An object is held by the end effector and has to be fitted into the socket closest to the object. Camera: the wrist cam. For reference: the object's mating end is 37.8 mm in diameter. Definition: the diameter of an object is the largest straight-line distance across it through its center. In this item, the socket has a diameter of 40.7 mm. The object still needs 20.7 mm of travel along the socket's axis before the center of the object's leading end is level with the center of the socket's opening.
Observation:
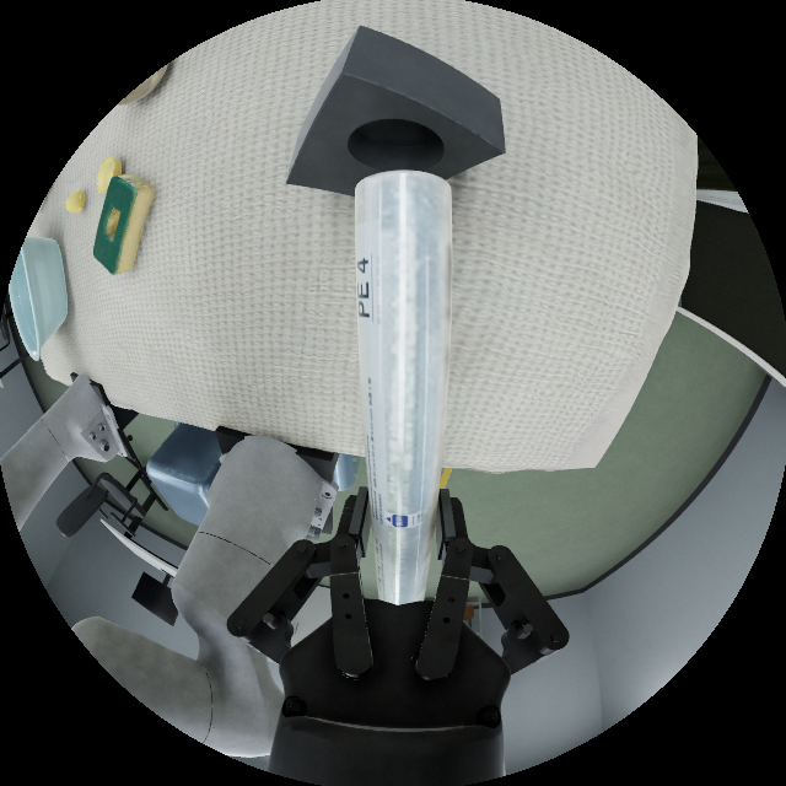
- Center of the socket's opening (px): [395, 148]
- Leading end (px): [402, 186]
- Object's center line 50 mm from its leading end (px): [404, 304]
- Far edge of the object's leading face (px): [400, 200]
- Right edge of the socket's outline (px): [443, 154]
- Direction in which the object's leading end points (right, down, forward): [-0.01, -0.93, -0.37]
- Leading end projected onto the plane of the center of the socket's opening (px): [406, 149]
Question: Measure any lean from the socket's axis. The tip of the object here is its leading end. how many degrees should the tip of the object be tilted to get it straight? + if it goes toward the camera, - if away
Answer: -9°
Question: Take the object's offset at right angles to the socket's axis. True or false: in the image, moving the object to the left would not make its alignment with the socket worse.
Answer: True
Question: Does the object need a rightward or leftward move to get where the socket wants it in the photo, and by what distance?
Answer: Leftward, 5 mm
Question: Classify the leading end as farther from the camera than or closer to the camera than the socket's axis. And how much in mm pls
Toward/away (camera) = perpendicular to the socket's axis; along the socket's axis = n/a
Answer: 0 mm
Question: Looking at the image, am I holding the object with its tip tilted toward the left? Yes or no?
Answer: Yes
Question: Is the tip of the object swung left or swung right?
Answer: It's swung left.
